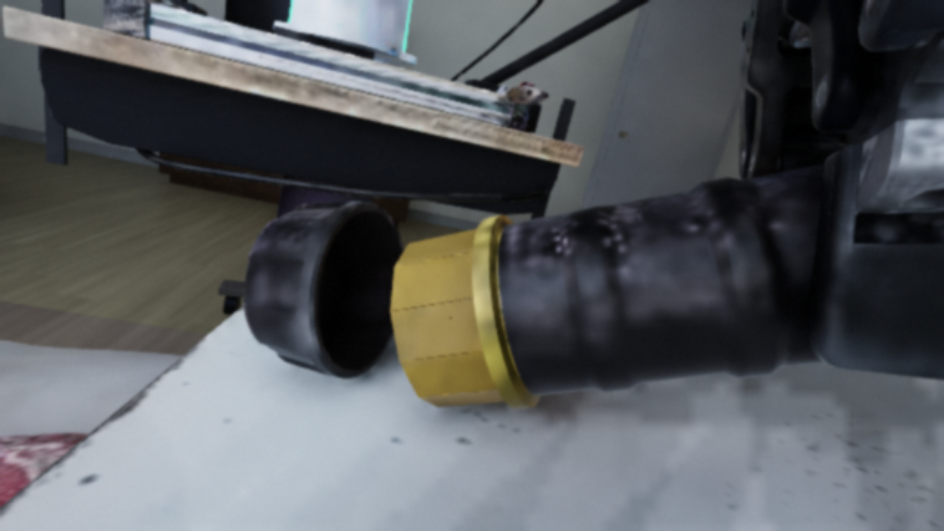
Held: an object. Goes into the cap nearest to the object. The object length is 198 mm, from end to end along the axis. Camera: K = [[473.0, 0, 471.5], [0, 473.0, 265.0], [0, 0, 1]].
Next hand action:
Swing the object's back end 15.2° toward the bottom of the picture and 3.0° to the far side, pivoting on its leading end. Move the object 6 mm toward the top of the picture. Then guide it straight in.
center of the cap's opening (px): (367, 290)
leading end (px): (432, 321)
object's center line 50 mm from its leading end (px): (615, 294)
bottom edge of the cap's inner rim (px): (354, 371)
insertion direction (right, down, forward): [-0.95, -0.09, 0.31]
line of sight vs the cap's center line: 60.1°
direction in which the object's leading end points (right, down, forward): [-0.93, 0.17, 0.32]

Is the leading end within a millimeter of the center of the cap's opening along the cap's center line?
no
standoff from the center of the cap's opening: 22 mm
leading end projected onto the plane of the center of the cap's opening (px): (363, 311)
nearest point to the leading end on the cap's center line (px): (435, 299)
